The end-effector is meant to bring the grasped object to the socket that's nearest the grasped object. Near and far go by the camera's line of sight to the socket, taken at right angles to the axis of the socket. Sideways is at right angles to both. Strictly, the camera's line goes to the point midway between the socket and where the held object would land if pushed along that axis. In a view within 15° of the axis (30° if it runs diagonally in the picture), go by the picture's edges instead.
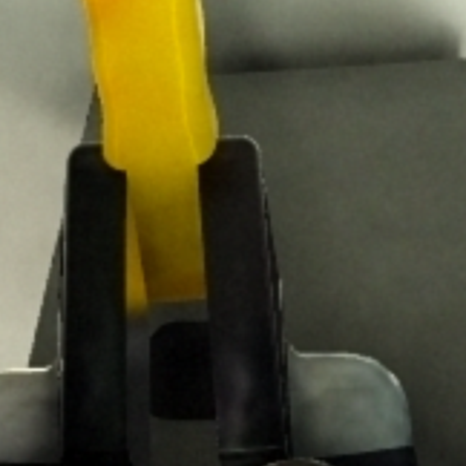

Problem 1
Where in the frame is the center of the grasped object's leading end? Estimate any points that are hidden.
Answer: (180, 277)
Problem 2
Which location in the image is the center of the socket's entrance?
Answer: (199, 369)
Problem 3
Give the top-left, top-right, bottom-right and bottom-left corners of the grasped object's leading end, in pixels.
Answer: (140, 251), (221, 246), (222, 305), (136, 310)
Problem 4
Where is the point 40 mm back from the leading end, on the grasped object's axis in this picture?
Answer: (145, 1)
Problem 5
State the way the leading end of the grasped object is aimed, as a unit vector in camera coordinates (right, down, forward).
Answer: [0.04, 0.87, 0.50]
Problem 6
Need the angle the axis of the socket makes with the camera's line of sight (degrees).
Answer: 30 degrees
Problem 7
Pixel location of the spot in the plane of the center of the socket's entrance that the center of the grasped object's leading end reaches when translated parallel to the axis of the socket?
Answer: (205, 339)
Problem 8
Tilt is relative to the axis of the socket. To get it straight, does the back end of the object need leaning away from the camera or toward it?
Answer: Toward the camera
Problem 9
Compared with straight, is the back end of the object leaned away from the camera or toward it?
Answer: Away from the camera
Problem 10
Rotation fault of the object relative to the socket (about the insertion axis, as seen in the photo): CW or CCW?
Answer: CCW
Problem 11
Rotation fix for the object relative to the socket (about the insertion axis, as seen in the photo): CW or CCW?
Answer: CW
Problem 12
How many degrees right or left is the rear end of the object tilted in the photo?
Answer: 10° right.
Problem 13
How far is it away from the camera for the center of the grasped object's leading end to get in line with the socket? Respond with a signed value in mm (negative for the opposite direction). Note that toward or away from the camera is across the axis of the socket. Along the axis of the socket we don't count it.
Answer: -4
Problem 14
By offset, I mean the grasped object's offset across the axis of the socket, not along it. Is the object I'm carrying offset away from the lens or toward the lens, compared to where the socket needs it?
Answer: It's offset away from the lens.
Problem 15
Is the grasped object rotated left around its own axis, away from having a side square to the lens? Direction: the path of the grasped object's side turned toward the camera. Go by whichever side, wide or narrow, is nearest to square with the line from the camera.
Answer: yes
